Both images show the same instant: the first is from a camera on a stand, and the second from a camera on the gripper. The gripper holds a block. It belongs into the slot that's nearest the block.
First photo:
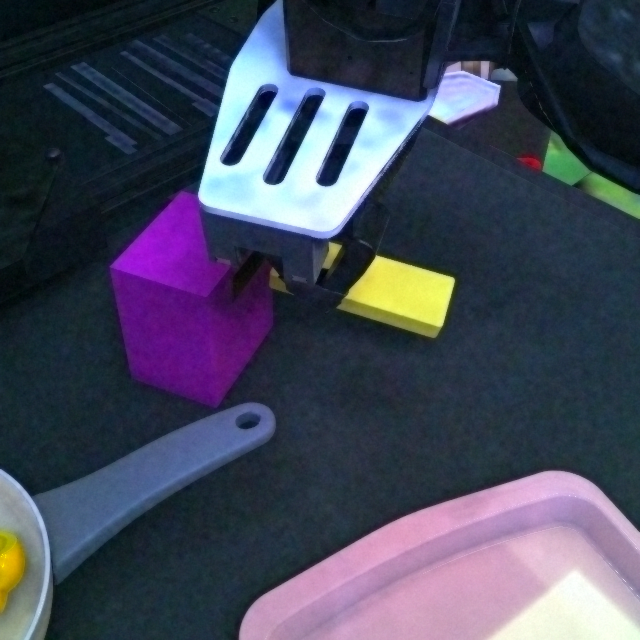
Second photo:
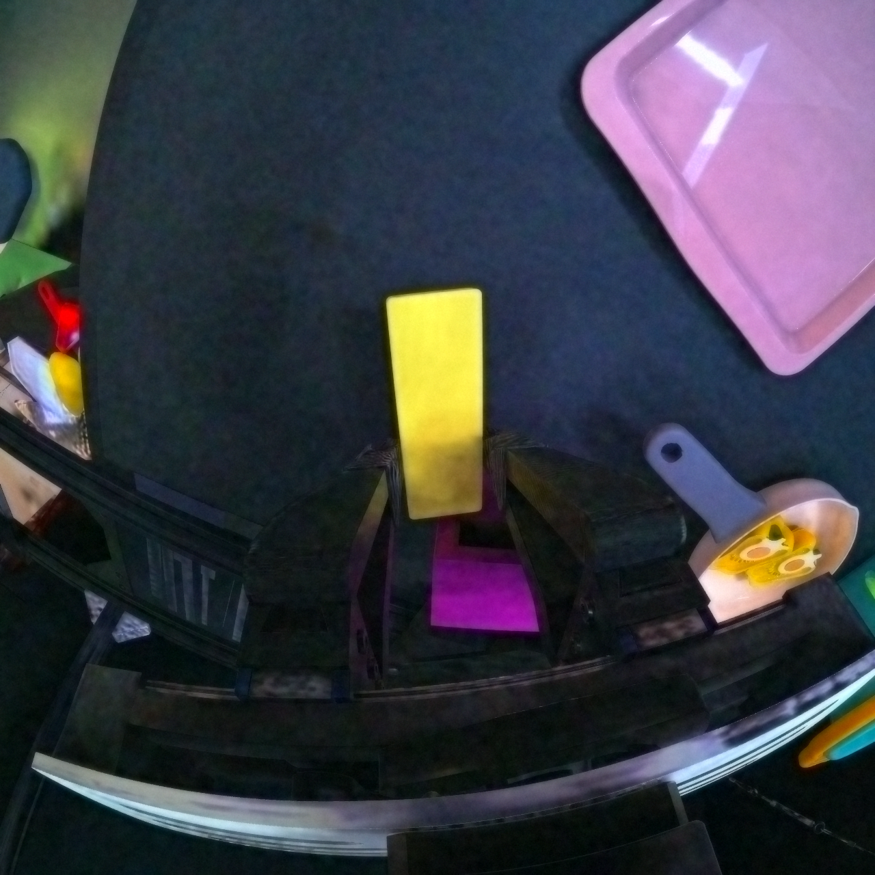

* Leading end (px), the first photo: [278, 258]
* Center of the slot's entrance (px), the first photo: [248, 269]
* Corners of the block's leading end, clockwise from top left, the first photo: [288, 229], [288, 243], [268, 287], [267, 273]
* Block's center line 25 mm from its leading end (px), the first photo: [332, 274]
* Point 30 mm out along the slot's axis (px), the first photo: [314, 289]
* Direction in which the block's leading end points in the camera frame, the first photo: [-0.95, -0.29, 0.14]
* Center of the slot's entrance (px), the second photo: [498, 535]
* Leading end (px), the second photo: [444, 508]
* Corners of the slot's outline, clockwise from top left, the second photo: [460, 520], [535, 525], [538, 550], [458, 545]
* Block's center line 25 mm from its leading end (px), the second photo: [440, 448]
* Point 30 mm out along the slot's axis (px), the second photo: [510, 469]
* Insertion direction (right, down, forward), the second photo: [-0.03, 0.82, 0.57]
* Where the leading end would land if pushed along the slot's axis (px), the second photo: [443, 516]
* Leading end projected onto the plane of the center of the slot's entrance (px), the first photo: [269, 255]

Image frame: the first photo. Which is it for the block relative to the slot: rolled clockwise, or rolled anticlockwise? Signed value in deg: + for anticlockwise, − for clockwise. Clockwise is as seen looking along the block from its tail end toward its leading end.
12

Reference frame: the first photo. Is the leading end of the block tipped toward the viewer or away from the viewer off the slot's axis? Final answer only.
Toward

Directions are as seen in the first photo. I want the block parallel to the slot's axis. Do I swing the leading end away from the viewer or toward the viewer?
Away

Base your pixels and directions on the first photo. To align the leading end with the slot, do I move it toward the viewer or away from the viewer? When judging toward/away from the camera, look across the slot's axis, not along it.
Toward

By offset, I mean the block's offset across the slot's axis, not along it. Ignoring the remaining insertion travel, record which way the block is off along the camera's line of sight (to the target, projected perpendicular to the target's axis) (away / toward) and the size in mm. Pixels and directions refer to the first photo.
Away, 19.7 mm

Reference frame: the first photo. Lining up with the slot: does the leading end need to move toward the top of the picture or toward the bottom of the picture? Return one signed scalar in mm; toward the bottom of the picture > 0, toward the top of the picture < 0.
8.2

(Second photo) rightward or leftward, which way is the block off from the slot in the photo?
leftward
